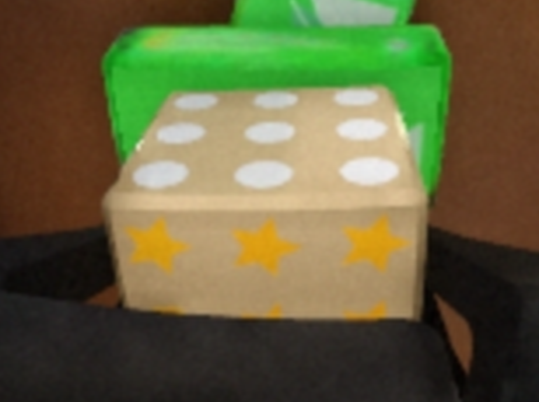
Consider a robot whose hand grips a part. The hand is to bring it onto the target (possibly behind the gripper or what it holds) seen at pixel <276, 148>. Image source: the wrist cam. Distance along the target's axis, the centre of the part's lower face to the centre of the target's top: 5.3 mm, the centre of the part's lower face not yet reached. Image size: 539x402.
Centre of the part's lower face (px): (283, 187)
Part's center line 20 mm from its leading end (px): (279, 229)
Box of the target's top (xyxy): [103, 61, 450, 216]
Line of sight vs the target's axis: 33 deg
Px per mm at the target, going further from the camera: 3.3
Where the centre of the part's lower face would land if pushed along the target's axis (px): (284, 174)
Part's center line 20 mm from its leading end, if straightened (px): (279, 239)
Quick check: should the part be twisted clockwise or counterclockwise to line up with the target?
clockwise
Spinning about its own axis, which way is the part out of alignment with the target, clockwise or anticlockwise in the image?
It's out anticlockwise.
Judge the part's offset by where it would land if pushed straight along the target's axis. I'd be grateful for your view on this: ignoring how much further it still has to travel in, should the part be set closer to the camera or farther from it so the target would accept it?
closer
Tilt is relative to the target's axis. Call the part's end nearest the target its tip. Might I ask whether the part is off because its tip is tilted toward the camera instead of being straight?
No
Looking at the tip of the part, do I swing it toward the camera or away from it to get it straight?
Toward
